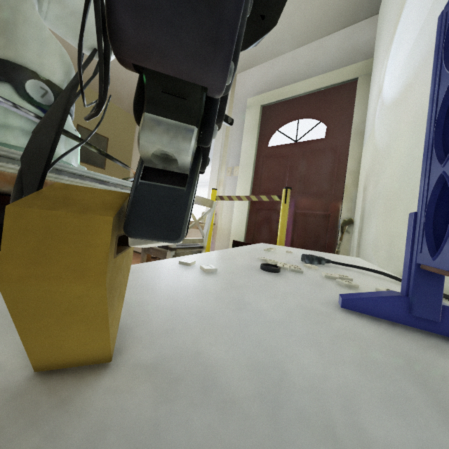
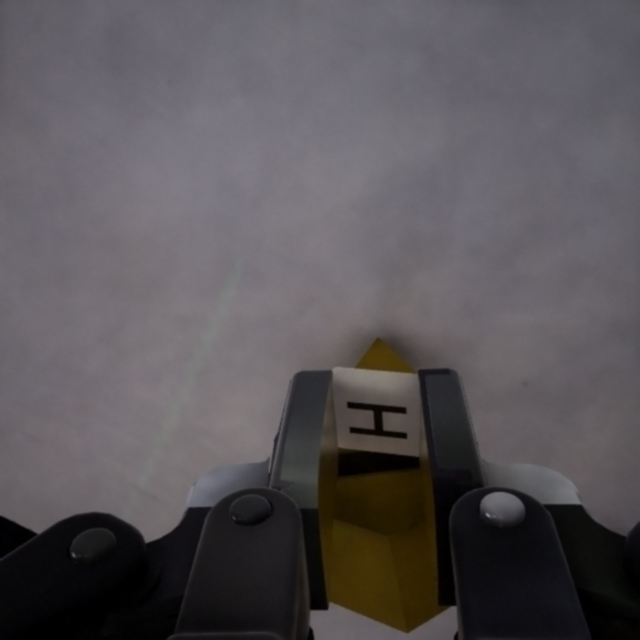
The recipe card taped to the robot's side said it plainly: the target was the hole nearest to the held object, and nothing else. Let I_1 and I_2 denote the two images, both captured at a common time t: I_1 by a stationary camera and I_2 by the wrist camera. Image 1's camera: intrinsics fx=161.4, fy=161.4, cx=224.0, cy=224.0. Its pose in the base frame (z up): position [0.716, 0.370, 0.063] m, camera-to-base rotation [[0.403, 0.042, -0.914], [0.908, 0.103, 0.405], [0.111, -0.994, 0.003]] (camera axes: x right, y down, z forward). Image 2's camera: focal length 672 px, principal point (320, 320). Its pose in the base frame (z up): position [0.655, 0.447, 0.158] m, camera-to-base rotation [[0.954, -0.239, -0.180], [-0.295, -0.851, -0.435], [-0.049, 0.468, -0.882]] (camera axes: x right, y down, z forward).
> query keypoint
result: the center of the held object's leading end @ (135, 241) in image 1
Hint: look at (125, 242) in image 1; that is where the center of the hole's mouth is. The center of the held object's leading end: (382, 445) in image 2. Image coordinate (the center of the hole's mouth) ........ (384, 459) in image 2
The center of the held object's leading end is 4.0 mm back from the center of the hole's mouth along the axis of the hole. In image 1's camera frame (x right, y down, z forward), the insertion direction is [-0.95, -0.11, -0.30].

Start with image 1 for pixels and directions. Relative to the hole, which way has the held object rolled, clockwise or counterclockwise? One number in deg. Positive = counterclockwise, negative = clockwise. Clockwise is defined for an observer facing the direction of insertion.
-11.3
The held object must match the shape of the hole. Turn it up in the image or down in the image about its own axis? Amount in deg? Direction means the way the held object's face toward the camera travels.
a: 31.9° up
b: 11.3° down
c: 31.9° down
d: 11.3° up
b
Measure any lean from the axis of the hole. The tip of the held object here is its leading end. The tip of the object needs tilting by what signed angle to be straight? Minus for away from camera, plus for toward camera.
+7.7°
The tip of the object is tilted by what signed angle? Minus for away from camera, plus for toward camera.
-7.7°
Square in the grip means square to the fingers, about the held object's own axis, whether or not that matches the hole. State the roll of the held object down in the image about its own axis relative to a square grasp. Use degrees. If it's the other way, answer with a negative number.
-9.7
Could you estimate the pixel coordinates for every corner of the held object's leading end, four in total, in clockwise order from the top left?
(126, 234), (142, 238), (143, 248), (127, 246)
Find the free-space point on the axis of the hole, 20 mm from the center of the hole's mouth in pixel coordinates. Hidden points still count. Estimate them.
(174, 245)
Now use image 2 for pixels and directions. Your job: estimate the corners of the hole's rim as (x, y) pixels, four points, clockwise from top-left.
(333, 454), (434, 442), (438, 465), (332, 477)
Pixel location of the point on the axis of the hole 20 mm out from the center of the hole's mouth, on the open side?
(369, 377)
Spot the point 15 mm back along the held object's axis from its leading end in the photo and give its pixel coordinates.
(379, 392)
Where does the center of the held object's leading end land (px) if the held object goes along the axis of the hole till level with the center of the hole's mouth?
(385, 461)
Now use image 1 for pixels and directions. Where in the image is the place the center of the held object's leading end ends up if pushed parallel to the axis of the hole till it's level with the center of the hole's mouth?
(125, 241)
